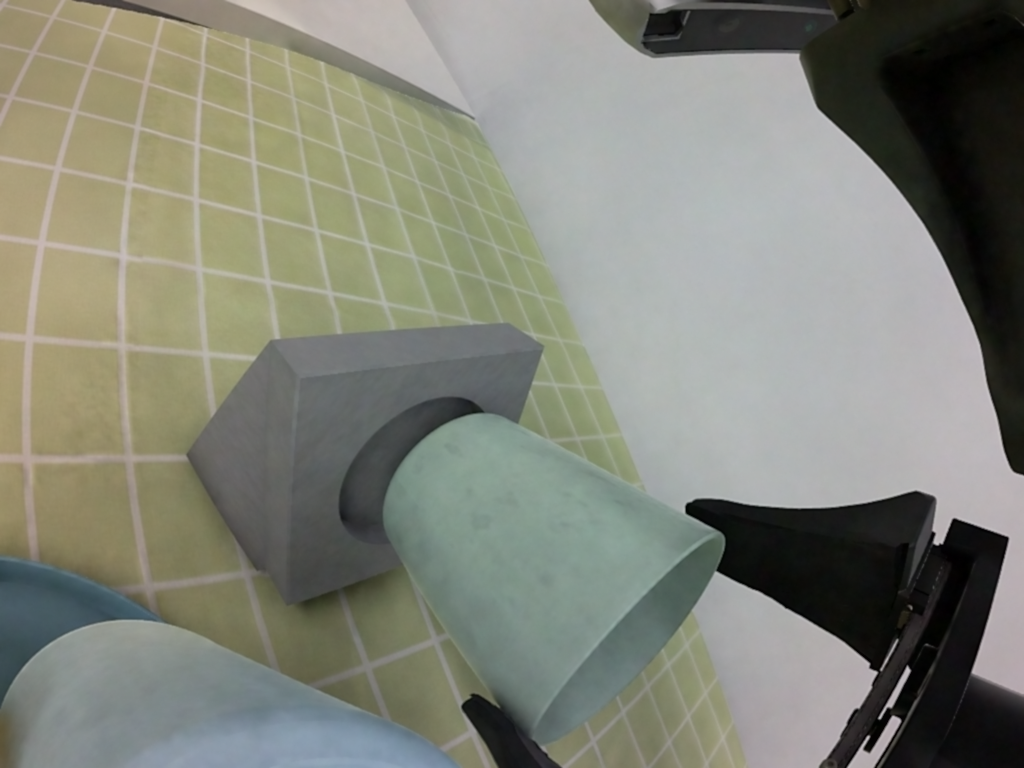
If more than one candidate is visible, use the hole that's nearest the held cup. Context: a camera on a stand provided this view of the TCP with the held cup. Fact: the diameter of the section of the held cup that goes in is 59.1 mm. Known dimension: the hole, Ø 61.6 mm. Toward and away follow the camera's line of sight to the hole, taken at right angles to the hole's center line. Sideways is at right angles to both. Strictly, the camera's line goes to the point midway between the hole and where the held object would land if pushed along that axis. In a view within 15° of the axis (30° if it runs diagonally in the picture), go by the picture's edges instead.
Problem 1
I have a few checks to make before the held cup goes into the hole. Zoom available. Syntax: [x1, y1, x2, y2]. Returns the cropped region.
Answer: [210, 248, 730, 768]
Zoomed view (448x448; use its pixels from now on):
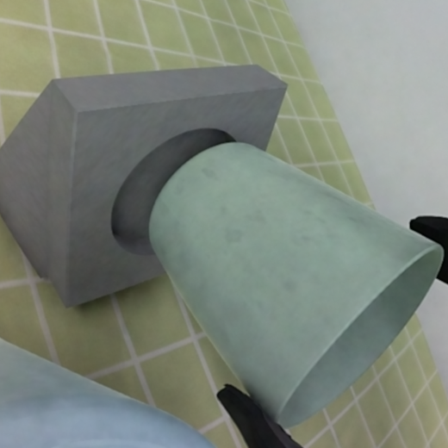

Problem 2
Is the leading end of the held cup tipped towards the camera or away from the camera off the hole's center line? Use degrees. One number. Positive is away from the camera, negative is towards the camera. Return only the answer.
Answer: +4

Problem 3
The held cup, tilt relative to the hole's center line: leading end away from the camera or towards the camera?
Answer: Away

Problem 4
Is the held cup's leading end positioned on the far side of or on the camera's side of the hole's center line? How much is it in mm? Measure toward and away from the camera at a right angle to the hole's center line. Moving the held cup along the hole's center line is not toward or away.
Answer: Far side, 6 mm

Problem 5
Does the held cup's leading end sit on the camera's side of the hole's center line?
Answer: No

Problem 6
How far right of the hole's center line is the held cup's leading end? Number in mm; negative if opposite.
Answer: +6

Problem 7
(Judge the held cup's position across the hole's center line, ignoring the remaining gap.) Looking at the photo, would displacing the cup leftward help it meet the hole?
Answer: Yes
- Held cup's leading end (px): [207, 202]
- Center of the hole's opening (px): [180, 196]
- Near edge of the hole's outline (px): [143, 158]
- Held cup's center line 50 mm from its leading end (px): [295, 283]
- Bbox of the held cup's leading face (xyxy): [147, 141, 259, 255]
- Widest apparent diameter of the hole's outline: 157 px
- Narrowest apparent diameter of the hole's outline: 94 px
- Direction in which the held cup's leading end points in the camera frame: [-0.65, -0.44, 0.62]
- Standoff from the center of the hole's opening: 7 mm
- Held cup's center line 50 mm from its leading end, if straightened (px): [296, 287]
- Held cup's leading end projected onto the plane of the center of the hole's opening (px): [197, 192]
